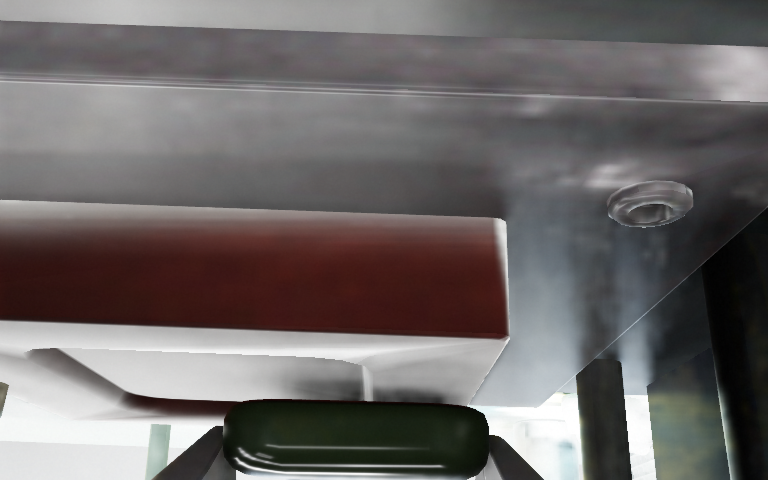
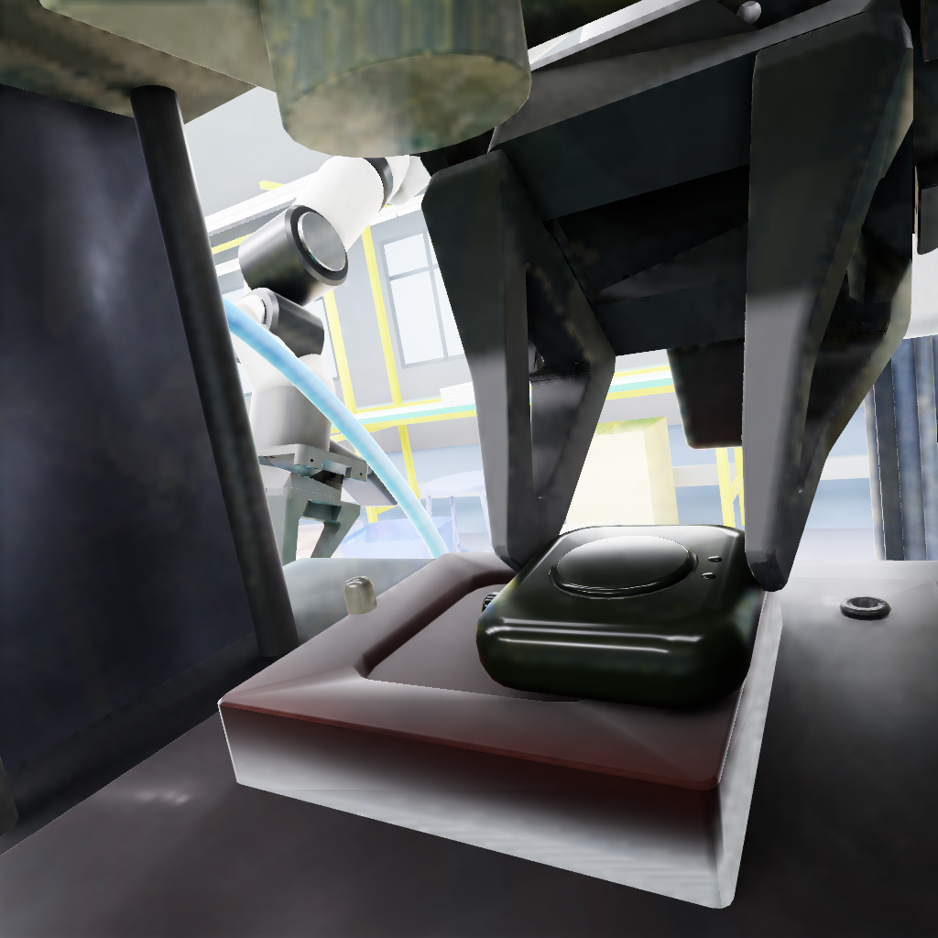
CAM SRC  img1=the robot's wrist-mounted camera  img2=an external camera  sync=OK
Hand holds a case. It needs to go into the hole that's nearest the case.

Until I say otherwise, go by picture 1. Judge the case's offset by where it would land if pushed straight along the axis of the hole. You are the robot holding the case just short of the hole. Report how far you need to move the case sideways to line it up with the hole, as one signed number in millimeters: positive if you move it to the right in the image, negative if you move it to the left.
-22.2 mm

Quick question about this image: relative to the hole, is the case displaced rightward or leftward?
It's displaced rightward.

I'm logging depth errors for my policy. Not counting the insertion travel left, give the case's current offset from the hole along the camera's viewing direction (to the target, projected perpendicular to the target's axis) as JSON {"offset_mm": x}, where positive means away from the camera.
{"offset_mm": 1.6}

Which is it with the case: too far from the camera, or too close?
Too far from the camera, 1.6 mm.

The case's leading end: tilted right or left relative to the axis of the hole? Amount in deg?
1° left

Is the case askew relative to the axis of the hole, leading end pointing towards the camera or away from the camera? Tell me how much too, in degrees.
4° towards
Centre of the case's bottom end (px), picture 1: [359, 415]
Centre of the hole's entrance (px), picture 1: [224, 392]
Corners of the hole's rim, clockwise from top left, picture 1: [0, 345], [371, 359], [373, 423], [128, 414]
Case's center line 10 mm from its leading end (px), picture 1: [357, 478]
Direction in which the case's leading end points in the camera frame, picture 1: [0.03, -0.95, 0.32]
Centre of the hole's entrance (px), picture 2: [522, 618]
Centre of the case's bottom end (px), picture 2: [630, 624]
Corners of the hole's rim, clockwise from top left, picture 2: [332, 674], [476, 568], [683, 571], [603, 708]
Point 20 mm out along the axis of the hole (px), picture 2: [504, 514]
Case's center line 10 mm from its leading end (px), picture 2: [621, 567]
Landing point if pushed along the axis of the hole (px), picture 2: [632, 636]
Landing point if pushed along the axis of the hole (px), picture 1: [360, 402]

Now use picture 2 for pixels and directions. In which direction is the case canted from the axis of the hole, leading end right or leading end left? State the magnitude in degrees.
1° right
